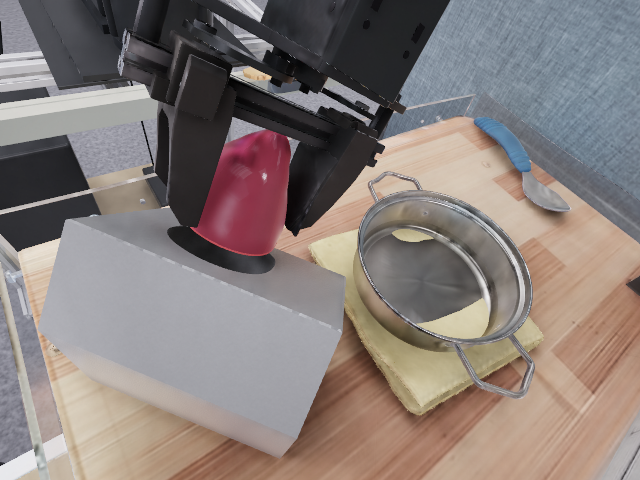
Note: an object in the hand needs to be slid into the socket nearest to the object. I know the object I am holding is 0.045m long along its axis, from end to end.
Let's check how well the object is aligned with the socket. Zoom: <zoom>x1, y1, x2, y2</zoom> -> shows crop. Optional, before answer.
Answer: <zoom>100, 90, 320, 310</zoom>
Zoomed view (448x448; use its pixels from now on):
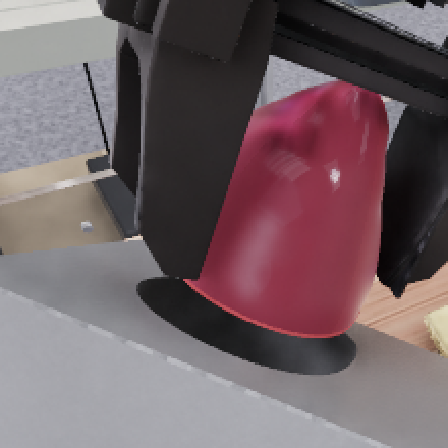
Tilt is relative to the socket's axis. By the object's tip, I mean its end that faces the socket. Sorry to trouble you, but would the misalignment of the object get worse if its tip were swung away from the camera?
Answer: Yes
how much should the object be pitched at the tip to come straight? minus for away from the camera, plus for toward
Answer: +8.2°
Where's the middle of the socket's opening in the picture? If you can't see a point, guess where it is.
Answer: (256, 323)
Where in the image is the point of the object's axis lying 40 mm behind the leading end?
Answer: (336, 97)
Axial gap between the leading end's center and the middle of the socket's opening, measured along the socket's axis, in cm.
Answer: 0.58 cm
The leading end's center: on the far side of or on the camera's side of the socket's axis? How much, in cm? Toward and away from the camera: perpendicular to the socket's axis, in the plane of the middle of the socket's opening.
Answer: far side, 1.02 cm
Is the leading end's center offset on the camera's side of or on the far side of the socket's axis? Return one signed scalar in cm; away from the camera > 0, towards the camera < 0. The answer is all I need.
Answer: 1.02
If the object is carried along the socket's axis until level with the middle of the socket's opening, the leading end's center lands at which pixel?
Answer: (262, 310)
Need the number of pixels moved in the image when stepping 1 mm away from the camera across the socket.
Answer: 1.5
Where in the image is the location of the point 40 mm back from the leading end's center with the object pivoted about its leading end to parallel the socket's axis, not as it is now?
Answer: (336, 96)
